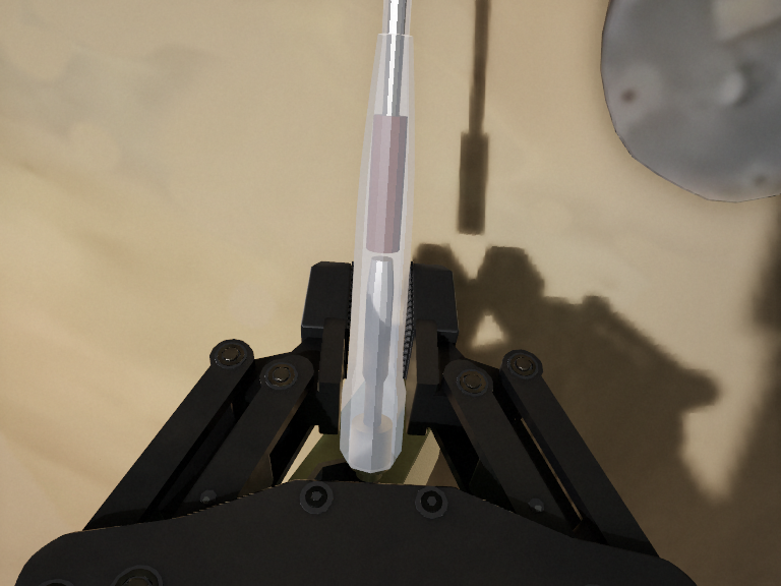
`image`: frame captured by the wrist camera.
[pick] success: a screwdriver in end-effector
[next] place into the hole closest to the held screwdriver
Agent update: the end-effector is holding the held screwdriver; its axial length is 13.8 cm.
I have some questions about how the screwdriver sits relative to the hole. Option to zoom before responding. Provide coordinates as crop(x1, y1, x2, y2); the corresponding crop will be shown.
crop(210, 220, 520, 530)
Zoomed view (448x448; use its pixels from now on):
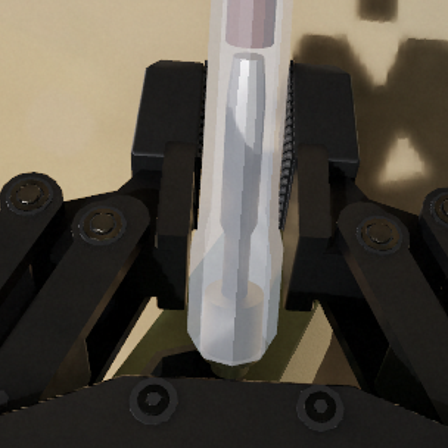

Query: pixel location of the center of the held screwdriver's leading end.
[229, 370]

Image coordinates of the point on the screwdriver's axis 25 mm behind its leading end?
[238, 229]

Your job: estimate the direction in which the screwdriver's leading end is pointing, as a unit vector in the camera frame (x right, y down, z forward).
[-0.06, 0.94, 0.32]

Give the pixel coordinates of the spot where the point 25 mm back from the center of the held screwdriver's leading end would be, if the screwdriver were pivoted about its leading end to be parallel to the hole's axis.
[247, 241]

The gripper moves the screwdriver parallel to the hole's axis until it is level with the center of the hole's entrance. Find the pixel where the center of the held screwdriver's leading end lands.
[226, 395]

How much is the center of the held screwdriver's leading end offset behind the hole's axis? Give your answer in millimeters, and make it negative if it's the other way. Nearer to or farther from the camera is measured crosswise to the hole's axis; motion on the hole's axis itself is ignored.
-2

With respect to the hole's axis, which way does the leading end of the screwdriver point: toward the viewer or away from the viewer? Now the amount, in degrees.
8° toward

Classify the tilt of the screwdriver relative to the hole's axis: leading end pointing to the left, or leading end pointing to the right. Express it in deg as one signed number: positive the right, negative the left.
3

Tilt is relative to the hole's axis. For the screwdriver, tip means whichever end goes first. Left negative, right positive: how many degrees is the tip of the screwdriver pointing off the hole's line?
3°
